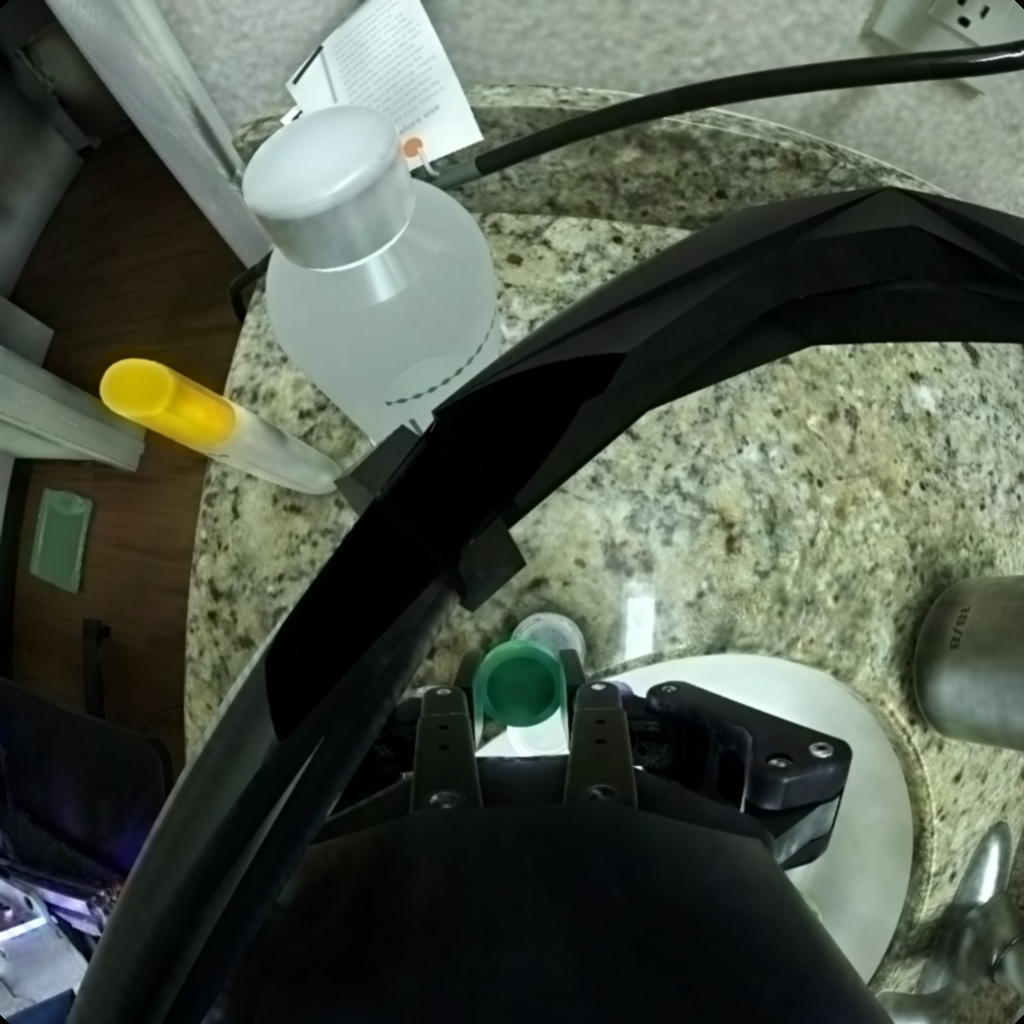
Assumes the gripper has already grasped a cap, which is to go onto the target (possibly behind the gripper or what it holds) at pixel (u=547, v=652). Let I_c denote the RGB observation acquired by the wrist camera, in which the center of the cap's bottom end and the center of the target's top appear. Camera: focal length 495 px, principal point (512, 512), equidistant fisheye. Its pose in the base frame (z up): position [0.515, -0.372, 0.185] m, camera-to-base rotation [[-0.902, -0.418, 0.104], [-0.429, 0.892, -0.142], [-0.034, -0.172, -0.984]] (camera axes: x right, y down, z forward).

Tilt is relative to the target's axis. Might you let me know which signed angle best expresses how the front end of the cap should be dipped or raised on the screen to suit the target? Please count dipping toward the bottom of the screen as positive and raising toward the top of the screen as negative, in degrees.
+11.2°

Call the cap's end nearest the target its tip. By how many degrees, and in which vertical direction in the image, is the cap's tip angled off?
11.2° up

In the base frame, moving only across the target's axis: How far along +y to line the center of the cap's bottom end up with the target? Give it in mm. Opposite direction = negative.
-12

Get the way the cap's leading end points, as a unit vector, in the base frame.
[0.11, -0.16, -0.98]

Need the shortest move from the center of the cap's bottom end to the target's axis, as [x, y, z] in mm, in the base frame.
[-5.7, -11.9, 0.0]

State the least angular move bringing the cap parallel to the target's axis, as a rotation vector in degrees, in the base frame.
[9, 6, 0]

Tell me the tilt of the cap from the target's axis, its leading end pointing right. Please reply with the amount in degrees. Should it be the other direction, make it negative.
-1.5

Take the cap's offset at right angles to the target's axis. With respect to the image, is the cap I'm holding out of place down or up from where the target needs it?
down

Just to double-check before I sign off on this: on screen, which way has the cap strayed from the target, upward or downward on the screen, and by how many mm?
Downward, 8 mm

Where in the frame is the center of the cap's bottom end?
(520, 679)

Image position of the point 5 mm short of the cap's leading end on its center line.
(520, 684)

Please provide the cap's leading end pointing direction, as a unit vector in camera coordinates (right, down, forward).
[0.01, -0.02, 1.00]

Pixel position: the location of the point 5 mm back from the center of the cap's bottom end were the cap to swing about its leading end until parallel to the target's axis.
(520, 682)
